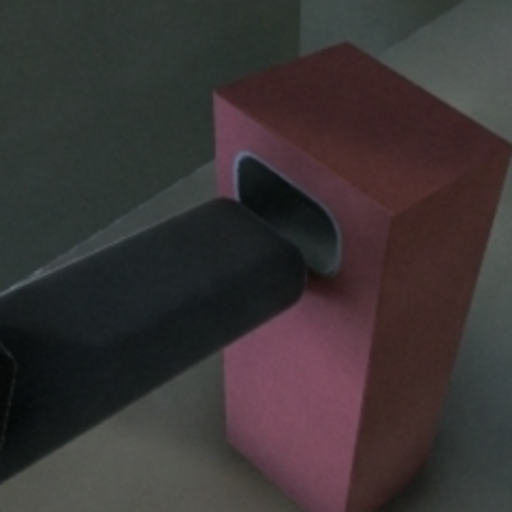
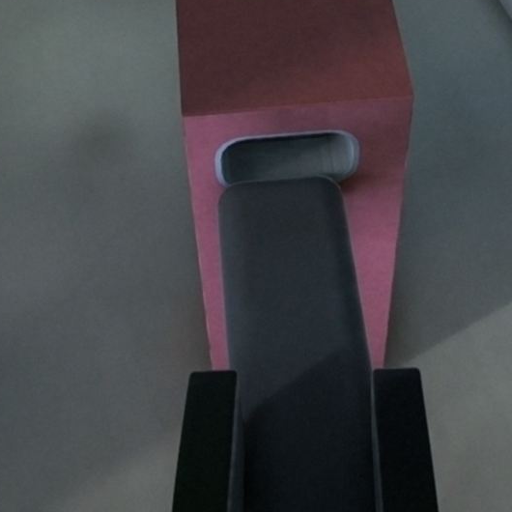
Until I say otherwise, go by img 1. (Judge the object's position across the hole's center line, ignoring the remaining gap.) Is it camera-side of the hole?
No.
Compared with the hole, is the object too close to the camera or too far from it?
Too far
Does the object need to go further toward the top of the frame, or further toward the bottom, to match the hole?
Further toward the top
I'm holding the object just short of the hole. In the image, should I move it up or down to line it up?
up
